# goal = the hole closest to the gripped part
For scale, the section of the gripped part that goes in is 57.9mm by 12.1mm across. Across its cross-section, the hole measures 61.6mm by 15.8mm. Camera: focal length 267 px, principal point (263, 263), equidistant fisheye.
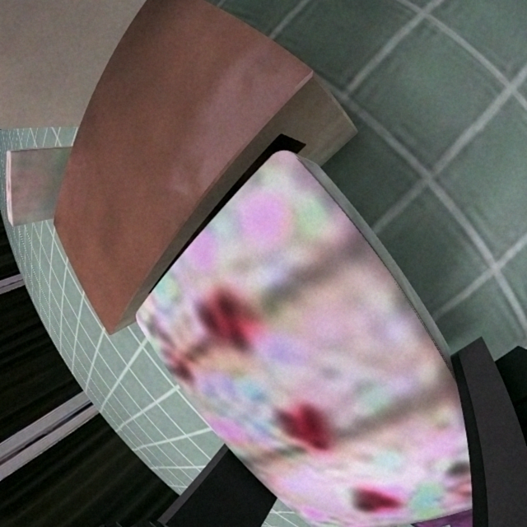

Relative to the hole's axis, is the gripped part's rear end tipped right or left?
left

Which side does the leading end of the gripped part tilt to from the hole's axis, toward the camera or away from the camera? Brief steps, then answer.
If it were straight, the gripped part would be seen about 74° from end-on
It's seen about 72° from end-on
Its rear end leans 74 - 72 = 2° toward the camera, so its leading end points away from the camera
Final answer: away

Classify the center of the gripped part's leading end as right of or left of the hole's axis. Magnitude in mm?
5.6 mm left

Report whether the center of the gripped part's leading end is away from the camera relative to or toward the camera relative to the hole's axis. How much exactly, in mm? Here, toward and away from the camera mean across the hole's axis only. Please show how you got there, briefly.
Leading end at (200, 248), hole at (214, 227)
Gap along the axis ≈ 5.6 mm
Pushed straight in, it lands at (186, 228)
Its miss has a component of 15.4 px toward the camera
Scale that way ≈ 1.33 px/mm
Offset = 15.4 / 1.33 = 11.6 mm
Final answer: 11.6 mm toward

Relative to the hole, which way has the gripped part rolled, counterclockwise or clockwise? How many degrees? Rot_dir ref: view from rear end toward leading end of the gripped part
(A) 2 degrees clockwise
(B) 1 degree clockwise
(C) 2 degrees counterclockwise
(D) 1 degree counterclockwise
A

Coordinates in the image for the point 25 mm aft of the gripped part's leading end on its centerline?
(268, 345)

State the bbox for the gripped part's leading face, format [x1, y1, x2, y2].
[133, 143, 304, 315]

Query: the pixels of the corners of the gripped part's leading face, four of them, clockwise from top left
(277, 143), (304, 155), (165, 302), (133, 315)

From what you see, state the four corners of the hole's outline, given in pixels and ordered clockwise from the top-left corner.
(280, 133), (307, 144), (181, 278), (147, 294)

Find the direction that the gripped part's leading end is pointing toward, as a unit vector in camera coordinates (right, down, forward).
[-0.59, -0.80, 0.14]
